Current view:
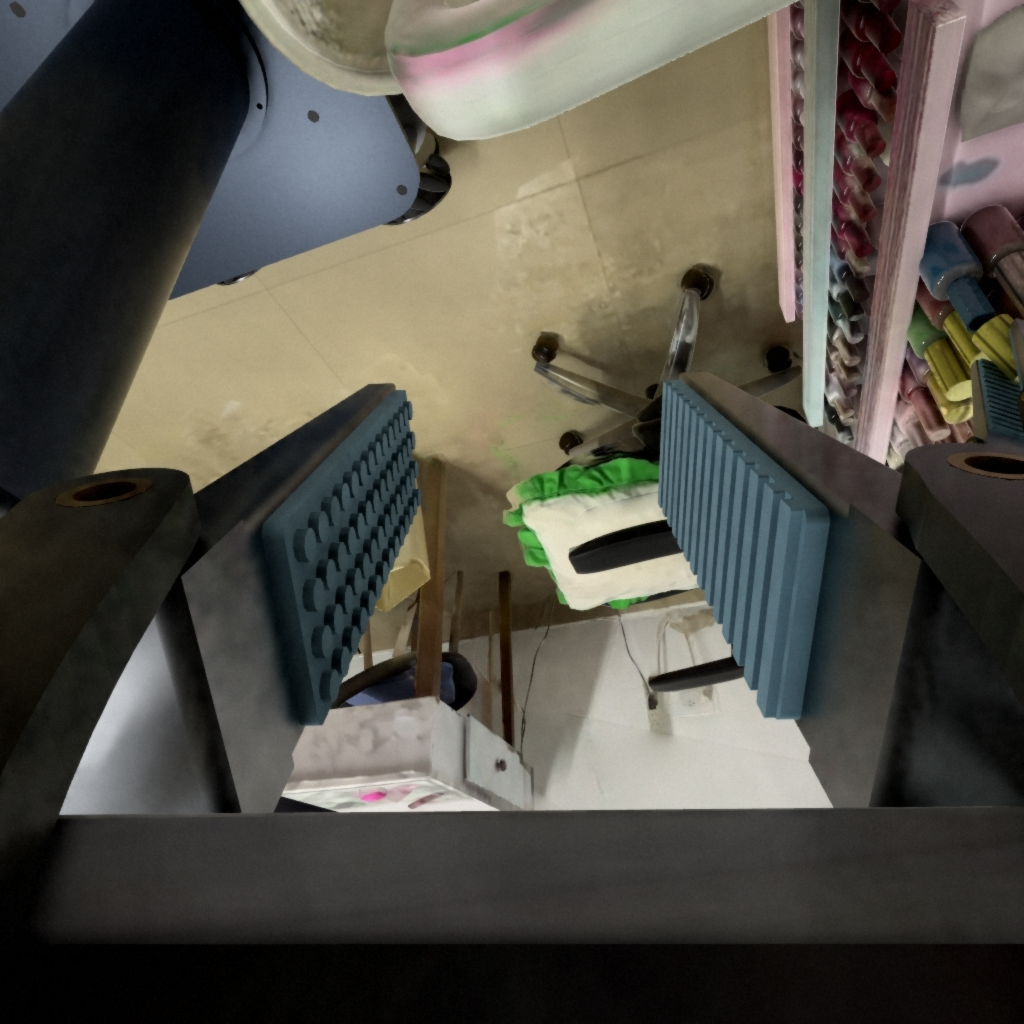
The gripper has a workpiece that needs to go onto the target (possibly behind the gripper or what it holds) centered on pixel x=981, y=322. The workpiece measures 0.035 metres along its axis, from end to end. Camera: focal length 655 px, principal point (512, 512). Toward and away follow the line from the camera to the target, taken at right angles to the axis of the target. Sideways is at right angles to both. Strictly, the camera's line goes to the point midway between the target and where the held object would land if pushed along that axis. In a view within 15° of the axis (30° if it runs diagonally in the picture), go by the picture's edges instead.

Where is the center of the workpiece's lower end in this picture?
(989, 328)

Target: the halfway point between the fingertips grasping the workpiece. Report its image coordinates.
(1013, 353)

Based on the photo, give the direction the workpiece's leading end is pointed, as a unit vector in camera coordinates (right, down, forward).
[-0.34, -0.81, 0.48]

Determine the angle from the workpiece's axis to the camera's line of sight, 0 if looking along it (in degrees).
69°

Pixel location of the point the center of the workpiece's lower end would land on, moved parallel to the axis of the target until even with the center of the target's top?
(986, 322)

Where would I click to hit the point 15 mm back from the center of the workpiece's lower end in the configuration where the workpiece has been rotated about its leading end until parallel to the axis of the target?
(1000, 345)

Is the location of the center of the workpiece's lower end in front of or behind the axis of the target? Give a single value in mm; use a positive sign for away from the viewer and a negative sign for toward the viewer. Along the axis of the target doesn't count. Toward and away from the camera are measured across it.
2

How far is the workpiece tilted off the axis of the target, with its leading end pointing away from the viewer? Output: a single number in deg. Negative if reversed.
-16

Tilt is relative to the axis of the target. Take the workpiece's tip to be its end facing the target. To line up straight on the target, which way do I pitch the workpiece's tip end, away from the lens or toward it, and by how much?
Away from the lens, 16°

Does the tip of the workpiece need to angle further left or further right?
Further right
